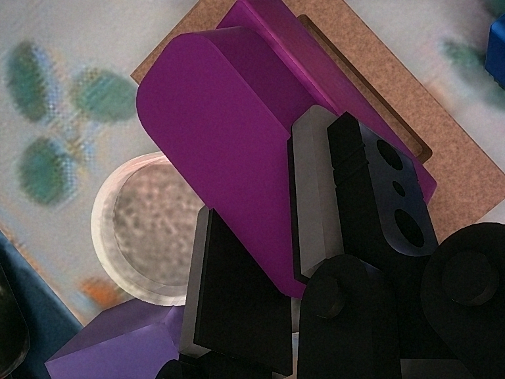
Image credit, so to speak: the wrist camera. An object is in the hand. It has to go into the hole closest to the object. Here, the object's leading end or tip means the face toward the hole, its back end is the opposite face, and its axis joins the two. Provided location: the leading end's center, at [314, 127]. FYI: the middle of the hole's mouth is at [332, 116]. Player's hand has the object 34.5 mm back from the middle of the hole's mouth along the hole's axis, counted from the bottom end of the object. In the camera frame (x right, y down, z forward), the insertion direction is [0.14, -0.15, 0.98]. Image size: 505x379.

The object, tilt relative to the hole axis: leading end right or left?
right
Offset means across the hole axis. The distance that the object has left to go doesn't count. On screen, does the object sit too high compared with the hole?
No
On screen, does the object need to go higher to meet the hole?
Yes
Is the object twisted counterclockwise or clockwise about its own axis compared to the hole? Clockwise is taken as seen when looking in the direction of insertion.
clockwise
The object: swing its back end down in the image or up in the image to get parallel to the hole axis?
up
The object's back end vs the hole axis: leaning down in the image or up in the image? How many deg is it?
down, 12 deg
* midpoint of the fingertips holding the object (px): [288, 201]
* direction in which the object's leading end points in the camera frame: [0.48, -0.34, 0.81]
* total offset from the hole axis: 5.9 mm
